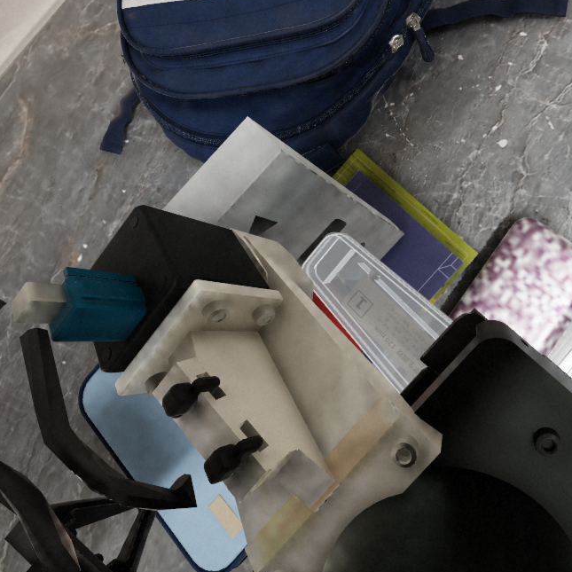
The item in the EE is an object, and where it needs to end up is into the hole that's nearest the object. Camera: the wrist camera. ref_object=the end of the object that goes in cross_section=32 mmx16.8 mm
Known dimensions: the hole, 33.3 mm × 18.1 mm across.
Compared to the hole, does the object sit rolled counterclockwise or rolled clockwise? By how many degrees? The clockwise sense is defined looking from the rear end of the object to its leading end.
Counterclockwise, 7°

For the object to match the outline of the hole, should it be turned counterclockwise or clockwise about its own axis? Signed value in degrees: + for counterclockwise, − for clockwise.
-7

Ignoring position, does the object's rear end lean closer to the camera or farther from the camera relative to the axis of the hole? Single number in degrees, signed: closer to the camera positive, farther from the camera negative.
0

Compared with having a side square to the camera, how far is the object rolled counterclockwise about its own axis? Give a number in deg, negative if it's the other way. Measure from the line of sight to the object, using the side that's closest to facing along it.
+19

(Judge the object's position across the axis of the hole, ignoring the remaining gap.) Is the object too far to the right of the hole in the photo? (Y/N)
N

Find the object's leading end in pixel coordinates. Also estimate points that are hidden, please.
(319, 249)

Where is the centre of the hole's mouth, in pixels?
(320, 243)

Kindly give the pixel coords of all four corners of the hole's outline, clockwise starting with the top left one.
(336, 217), (348, 223), (307, 267), (291, 265)

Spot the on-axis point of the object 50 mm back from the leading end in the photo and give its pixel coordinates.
(386, 315)

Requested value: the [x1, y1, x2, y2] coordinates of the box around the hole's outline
[291, 217, 348, 267]

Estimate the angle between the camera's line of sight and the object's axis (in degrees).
69°

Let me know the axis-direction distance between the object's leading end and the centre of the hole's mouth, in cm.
0.12 cm

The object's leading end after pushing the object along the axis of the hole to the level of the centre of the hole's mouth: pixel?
(317, 247)
